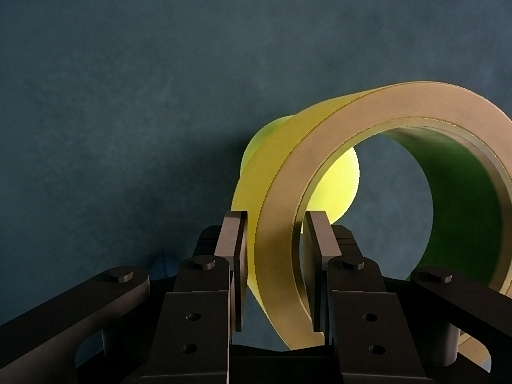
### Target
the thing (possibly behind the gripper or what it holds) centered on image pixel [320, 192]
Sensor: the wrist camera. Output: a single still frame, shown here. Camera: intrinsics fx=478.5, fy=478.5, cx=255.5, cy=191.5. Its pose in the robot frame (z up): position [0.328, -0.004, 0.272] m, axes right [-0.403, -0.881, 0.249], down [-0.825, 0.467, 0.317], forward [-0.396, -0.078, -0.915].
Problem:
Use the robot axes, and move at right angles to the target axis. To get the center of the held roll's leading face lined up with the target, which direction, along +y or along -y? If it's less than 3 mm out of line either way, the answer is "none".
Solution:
none
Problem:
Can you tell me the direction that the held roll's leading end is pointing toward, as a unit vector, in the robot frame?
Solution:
[-0.21, 0.05, -0.98]
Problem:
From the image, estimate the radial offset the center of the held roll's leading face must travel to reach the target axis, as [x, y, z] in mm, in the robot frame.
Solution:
[-0.6, 0.3, 0.0]
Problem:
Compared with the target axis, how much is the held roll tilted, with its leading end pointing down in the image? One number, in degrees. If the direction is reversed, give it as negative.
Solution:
12
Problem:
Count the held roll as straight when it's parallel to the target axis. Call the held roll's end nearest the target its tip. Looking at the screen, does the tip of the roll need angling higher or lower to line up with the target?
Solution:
Higher
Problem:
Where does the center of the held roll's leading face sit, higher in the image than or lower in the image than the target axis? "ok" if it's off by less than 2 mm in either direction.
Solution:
ok
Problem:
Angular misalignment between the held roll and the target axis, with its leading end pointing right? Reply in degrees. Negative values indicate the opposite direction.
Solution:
3
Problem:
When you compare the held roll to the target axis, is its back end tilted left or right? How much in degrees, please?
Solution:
3 deg left
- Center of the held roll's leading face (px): [352, 218]
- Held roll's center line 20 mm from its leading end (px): [372, 226]
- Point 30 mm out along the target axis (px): [346, 214]
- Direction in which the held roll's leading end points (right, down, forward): [-0.20, -0.11, 0.97]
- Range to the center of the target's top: 23.7 cm
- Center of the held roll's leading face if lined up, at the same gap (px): [351, 219]
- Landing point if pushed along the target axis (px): [320, 191]
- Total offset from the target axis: 0.7 mm
